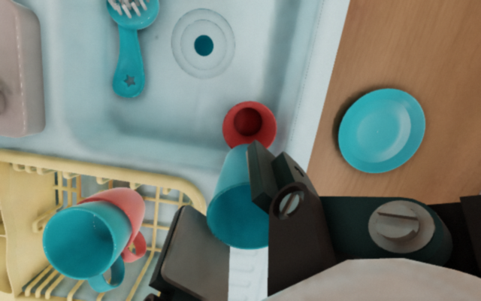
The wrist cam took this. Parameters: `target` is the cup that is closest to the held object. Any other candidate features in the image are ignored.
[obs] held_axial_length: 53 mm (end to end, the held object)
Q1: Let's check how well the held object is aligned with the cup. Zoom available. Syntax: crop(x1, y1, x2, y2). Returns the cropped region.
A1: crop(110, 81, 330, 301)
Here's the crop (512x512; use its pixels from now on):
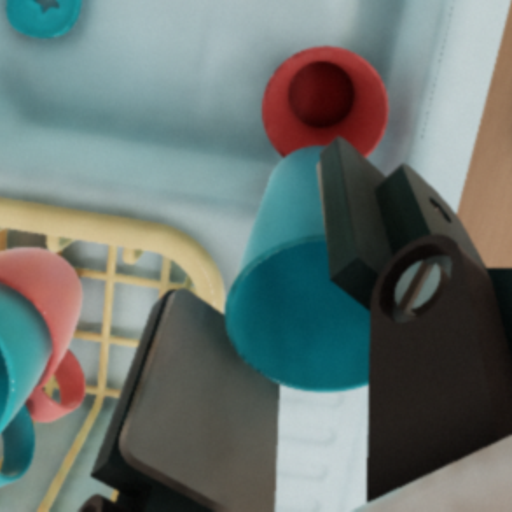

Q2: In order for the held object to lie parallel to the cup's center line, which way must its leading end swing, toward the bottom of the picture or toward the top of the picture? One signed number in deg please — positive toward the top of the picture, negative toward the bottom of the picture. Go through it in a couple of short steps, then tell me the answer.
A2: Leading end at x=318, y=192
50 mm back along its center line: x=326, y=310
If it were straight, that would be at x=324, y=266
The difference has a component of 45.7 px toward the bottom of the picture
At about 4.44 px/mm, that's 45.7 / 4.44 = 10.3 mm
Its rear end leans asin(10.3 / 50) = 12° that way, so its leading end points toward the top of the picture
Answer: -12

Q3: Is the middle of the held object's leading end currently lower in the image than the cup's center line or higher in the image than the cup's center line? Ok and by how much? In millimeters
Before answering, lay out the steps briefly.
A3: Leading end at x=318, y=192, cup at x=325, y=111
Gap along the axis ≈ 18.2 mm
Pushed straight in, it lands at x=317, y=175
Its miss has a component of 64.1 px toward the bottom of the picture
Scale that way ≈ 2.95 px/mm
Offset = 64.1 / 2.95 = 21.7 mm
Answer: Lower, 21.7 mm
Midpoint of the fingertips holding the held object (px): x=296, y=261
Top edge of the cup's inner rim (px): x=325, y=49
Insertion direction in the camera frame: [0.01, -0.24, 0.97]
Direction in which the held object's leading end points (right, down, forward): [0.00, -0.43, 0.90]
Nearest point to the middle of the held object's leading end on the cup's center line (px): x=327, y=120
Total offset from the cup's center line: 21.8 mm
